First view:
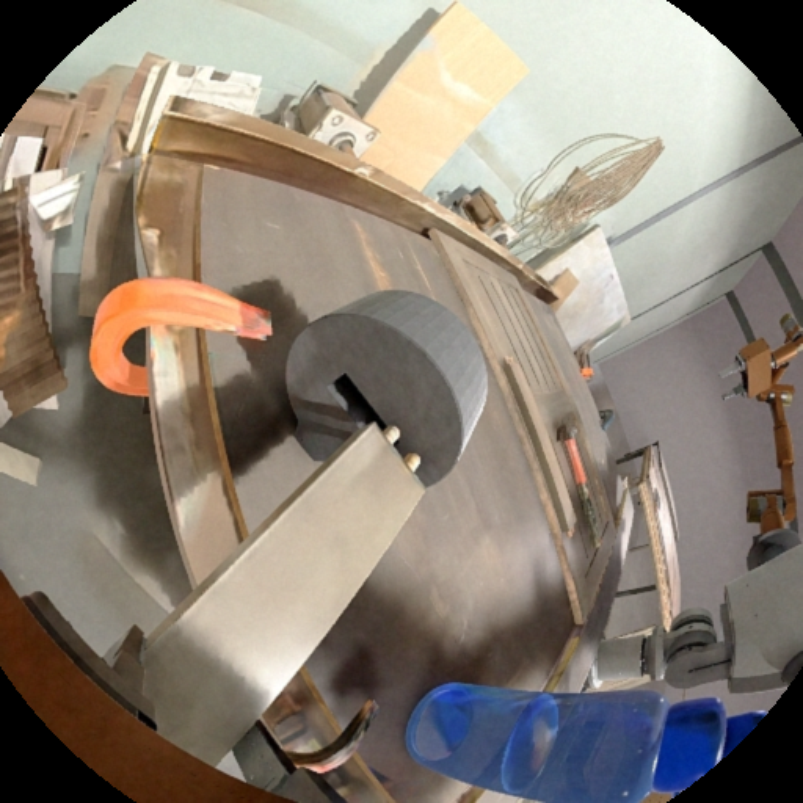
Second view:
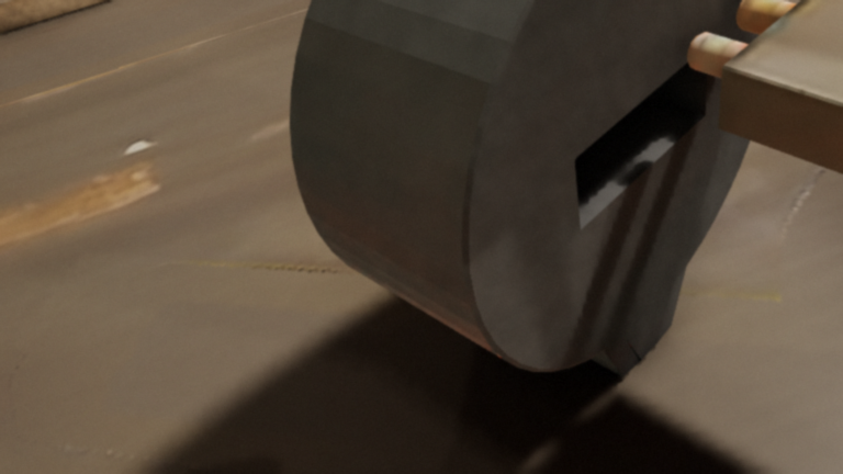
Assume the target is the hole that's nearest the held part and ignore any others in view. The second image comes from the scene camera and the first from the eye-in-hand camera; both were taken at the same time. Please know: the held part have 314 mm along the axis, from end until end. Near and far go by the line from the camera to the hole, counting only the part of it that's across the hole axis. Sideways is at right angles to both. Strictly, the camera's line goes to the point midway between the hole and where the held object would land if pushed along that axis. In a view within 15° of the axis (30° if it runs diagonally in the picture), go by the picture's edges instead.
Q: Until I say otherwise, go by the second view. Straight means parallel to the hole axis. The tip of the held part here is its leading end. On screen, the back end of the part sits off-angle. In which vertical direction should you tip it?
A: Up
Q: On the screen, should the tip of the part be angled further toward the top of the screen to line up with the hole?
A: No
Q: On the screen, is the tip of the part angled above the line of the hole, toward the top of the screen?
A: Yes
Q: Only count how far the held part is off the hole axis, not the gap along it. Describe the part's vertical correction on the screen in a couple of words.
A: Move it down
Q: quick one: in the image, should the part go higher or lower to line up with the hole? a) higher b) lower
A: b
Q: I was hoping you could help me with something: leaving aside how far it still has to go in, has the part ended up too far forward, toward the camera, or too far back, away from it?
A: back
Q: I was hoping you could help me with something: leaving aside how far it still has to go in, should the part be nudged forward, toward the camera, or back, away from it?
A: forward
